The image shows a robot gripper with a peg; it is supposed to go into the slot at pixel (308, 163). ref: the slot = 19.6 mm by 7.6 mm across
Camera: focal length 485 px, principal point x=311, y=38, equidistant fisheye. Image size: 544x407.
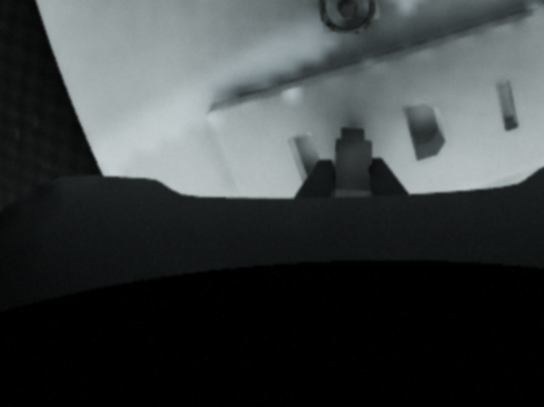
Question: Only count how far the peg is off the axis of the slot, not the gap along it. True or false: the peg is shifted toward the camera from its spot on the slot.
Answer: True

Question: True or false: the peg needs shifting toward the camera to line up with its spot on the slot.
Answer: False

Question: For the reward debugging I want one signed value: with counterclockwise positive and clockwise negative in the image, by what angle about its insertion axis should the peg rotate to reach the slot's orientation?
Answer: 20.7°

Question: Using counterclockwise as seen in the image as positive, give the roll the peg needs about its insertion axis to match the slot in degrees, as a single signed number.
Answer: 20.7

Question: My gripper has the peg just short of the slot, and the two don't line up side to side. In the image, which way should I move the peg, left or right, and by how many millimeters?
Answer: Left, 12.6 mm

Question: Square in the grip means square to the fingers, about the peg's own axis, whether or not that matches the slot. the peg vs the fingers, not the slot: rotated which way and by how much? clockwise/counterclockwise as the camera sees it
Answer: clockwise, 6.0°

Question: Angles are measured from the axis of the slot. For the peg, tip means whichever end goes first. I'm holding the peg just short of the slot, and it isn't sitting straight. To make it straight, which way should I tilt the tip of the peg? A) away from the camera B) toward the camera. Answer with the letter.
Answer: A

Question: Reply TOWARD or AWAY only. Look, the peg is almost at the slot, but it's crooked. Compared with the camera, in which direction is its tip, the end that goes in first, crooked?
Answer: TOWARD

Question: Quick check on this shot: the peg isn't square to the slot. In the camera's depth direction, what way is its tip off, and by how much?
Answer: Toward the camera, 7.0°
